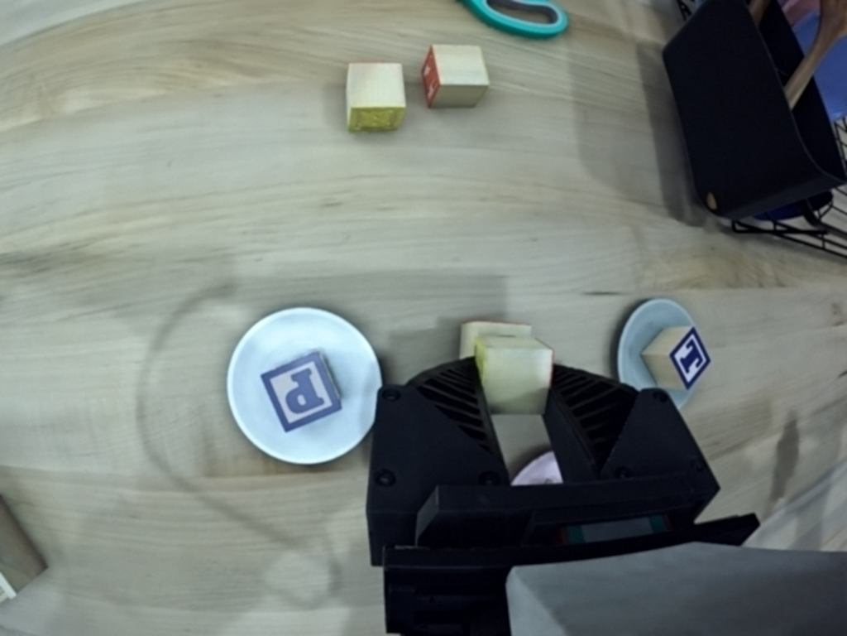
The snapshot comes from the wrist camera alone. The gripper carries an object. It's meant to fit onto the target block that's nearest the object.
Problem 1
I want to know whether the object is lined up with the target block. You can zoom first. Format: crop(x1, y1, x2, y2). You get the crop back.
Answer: crop(420, 270, 580, 430)
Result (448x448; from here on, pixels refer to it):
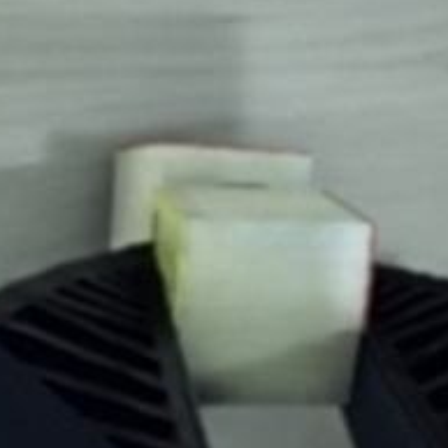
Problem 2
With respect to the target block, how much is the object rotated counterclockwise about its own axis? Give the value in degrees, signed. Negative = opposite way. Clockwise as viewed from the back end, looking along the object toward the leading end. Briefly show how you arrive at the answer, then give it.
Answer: Across its leading end, its midline runs from (147, 267) to (315, 271)
Matched to the target block, that would run from (147, 264) to (315, 274)
So it's rolled about 2° counterclockwise
=> 2
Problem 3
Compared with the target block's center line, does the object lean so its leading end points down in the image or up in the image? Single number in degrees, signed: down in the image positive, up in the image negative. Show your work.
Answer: Leading end at (232, 269)
20 mm back along its center line: (259, 300)
If it were straight, that would be at (281, 276)
The difference has a component of 26.0 px down in the image
At about 6.36 px/mm, that's 26.0 / 6.36 = 4.1 mm
Its back end leans asin(4.1 / 20) = 12° that way, so its leading end points up in the image
=> -12
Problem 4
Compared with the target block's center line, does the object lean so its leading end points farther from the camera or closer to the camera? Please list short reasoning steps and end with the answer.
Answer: Leading end at (232, 269)
20 mm back along its center line: (259, 300)
If it were straight, that would be at (281, 276)
The difference has a component of 17.1 px closer to the camera
At about 5.74 px/mm, that's 17.1 / 5.74 = 3.0 mm
Its back end leans asin(3.0 / 20) = 9° that way, so its leading end points farther from the camera
=> Farther
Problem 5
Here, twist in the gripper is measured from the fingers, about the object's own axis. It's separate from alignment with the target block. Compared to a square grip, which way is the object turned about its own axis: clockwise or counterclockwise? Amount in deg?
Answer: 0°
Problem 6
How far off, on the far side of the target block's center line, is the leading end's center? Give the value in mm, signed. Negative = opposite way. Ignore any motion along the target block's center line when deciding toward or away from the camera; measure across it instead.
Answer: -2.4
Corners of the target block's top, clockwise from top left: (163, 139), (313, 150), (304, 316), (153, 312)
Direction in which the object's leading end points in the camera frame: [-0.03, -0.14, 0.99]
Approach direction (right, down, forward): [-0.21, 0.05, 0.98]
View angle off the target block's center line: 23°
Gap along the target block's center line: 6.4 mm
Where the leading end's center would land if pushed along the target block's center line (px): (219, 267)
